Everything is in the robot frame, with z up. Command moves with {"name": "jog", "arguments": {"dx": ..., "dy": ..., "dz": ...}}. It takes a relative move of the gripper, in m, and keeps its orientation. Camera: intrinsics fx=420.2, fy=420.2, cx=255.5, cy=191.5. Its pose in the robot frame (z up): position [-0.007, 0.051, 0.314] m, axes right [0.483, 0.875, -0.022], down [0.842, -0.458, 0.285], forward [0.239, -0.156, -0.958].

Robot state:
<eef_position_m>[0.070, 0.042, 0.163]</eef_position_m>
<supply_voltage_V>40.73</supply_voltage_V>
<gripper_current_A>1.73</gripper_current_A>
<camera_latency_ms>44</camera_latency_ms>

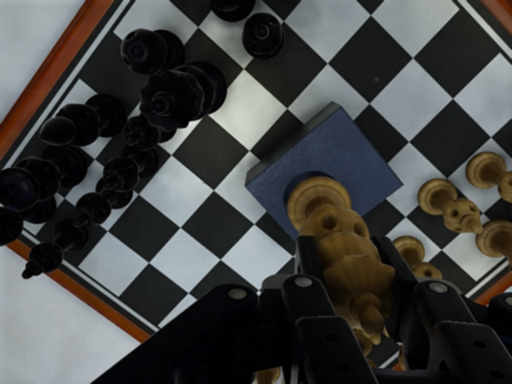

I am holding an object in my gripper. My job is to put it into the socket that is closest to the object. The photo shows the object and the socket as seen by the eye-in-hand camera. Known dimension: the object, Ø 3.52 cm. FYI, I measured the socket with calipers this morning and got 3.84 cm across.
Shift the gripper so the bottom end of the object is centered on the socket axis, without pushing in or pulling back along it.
{"name": "jog", "arguments": {"dx": 0.006, "dy": -0.003, "dz": 0.000}}

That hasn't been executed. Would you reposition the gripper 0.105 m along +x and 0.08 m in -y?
{"name": "jog", "arguments": {"dx": 0.105, "dy": -0.080, "dz": 0.000}}
